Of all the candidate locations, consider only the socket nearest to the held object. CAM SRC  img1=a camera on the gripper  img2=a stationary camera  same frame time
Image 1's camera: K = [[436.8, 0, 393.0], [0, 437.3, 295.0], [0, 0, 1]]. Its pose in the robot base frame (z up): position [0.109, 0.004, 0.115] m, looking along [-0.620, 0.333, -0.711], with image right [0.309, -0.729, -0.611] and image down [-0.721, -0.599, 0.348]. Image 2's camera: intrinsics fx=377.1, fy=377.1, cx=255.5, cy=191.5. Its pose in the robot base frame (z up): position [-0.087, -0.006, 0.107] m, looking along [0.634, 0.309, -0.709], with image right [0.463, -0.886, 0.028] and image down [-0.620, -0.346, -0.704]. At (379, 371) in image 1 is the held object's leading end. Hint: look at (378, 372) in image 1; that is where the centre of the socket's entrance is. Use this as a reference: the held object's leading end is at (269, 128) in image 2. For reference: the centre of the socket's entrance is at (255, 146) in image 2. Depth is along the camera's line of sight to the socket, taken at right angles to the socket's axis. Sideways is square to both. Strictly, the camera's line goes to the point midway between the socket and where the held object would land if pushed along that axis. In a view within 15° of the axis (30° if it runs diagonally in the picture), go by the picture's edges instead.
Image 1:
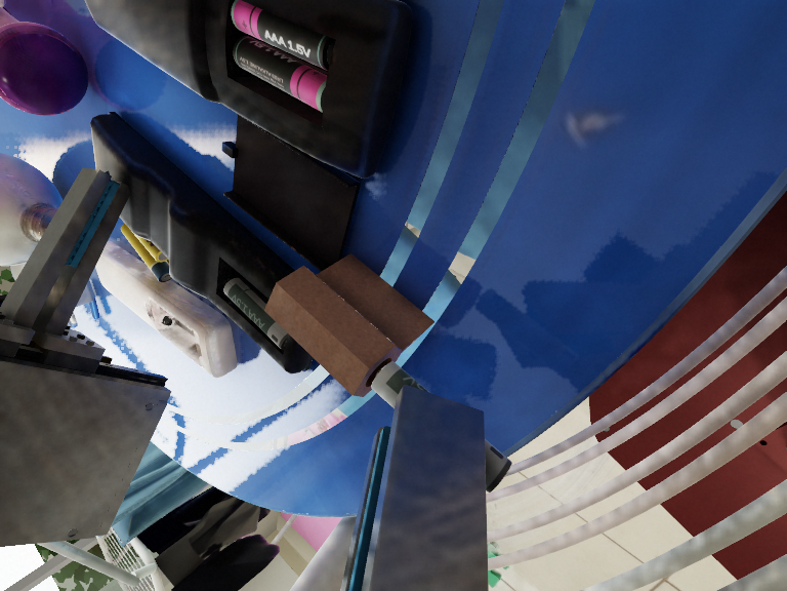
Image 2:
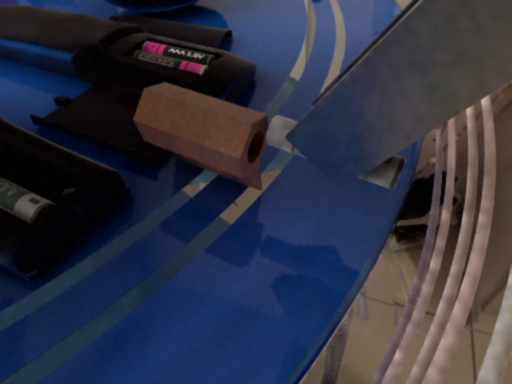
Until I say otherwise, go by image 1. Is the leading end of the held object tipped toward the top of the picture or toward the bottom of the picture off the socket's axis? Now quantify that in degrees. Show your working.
Leading end at (379, 371)
30 mm back along its center line: (458, 441)
If it were straight, that would be at (457, 443)
The difference has a component of 2.7 px toward the top of the picture
At about 3.65 px/mm, that's 2.7 / 3.65 = 0.7 mm
Its rear end leans asin(0.7 / 30) = 1° that way, so its leading end points toward the bottom of the picture
So: Down, 1 degree
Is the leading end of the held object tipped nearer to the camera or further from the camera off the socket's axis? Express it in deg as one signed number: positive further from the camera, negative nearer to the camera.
-1
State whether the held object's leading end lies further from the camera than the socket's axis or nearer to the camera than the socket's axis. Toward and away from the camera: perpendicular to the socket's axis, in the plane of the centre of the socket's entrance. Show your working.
Image 1: leading end at (379, 371), socket at (378, 372)
Image 2: leading end at (269, 128), socket at (255, 146)
Let g be the gap along the axis, d the offset away from image 1's camera, and s the offset downward in image 1
s ≈ -0.2 mm
In image 1 it looks 0.0 mm out along the axis: 0.97 g + 0.25 d = 0.0
In image 2 it looks -7.3 mm across the axis (down is positive): 0.99 d - 0.15 s = -7.3
Solving: g = 1.9 mm, d = -7.4 mm
So: Nearer
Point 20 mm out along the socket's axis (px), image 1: (426, 416)
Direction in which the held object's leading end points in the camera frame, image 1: [-0.75, -0.59, 0.31]
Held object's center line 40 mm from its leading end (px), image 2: (385, 169)
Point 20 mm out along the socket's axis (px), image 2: (310, 166)
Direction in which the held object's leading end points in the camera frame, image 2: [-0.89, -0.36, 0.29]
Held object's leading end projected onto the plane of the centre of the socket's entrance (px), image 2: (264, 126)
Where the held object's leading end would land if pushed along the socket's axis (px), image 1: (374, 367)
